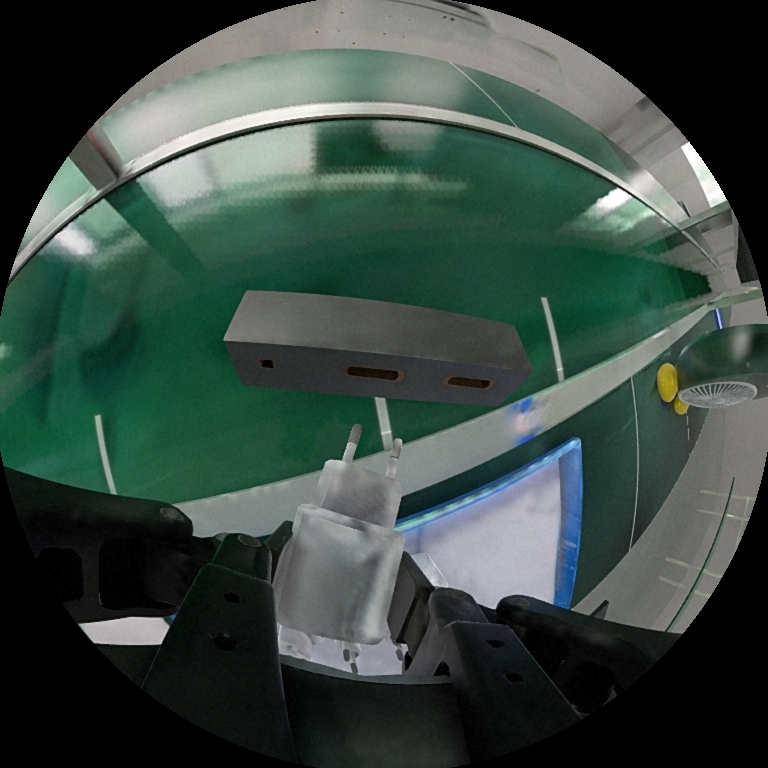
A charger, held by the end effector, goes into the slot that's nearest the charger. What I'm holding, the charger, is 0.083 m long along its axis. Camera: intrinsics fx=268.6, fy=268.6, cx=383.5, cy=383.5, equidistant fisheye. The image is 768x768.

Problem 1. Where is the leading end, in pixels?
x=379, y=431
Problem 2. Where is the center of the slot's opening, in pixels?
x=373, y=373
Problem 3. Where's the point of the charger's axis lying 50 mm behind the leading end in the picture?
x=345, y=548
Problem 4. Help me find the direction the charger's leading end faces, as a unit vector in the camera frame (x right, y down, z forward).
[0.24, -0.79, 0.56]
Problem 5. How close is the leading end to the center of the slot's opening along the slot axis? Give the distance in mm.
34.8 mm
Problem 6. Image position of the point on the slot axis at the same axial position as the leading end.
x=373, y=437
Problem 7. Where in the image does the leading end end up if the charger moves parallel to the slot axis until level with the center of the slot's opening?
x=378, y=365
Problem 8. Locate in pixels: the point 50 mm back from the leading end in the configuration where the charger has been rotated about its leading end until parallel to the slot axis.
x=381, y=553
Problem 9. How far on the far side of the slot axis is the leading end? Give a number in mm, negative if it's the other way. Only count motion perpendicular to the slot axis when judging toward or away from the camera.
-6.2
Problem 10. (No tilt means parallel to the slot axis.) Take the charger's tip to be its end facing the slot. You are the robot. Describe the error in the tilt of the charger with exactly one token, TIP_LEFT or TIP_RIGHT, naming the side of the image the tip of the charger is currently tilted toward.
TIP_RIGHT
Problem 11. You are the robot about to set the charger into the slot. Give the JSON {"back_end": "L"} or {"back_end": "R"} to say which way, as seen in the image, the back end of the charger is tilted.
{"back_end": "L"}
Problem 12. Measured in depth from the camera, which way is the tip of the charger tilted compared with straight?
Away from the camera
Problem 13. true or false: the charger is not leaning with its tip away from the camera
false
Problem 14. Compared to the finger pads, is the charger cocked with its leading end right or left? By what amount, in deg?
0°
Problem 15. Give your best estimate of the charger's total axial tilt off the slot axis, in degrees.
15°
